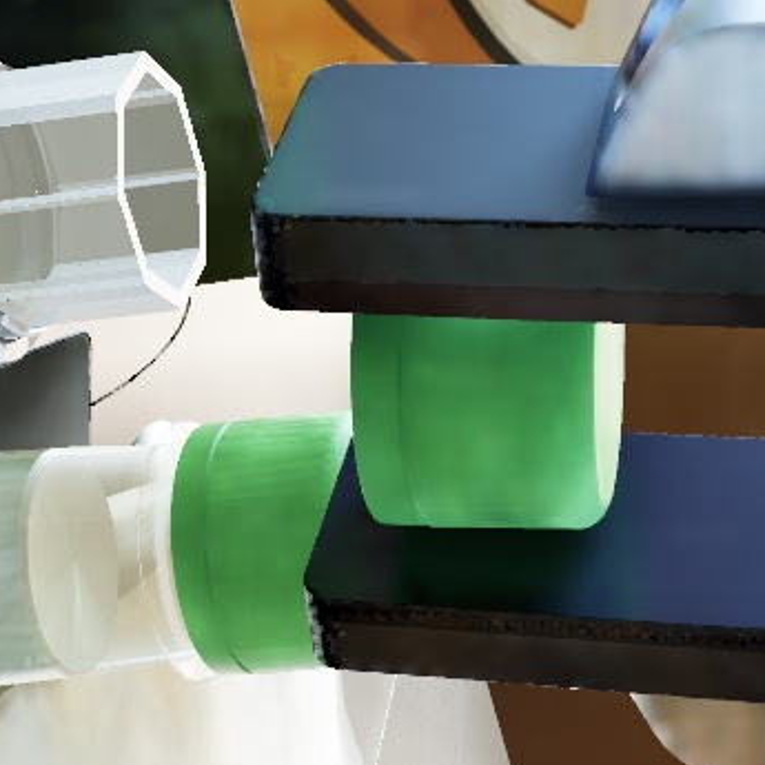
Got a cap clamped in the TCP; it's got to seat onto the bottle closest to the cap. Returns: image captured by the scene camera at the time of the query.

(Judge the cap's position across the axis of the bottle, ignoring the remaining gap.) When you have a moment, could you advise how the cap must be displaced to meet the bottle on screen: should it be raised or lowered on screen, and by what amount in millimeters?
Raised, 15.4 mm
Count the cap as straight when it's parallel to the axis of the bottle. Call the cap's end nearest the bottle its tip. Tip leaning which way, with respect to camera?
Toward the camera.
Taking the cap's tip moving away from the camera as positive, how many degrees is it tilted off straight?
-3°
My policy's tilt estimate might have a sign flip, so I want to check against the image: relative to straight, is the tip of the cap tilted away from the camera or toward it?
The tip is tilted toward the camera.
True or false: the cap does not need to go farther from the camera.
False
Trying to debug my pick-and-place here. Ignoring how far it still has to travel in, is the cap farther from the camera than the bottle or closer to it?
Closer
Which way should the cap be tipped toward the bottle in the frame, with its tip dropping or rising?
dropping
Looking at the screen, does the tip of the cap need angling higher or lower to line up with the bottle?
Lower
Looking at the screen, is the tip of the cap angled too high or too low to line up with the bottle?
Too high
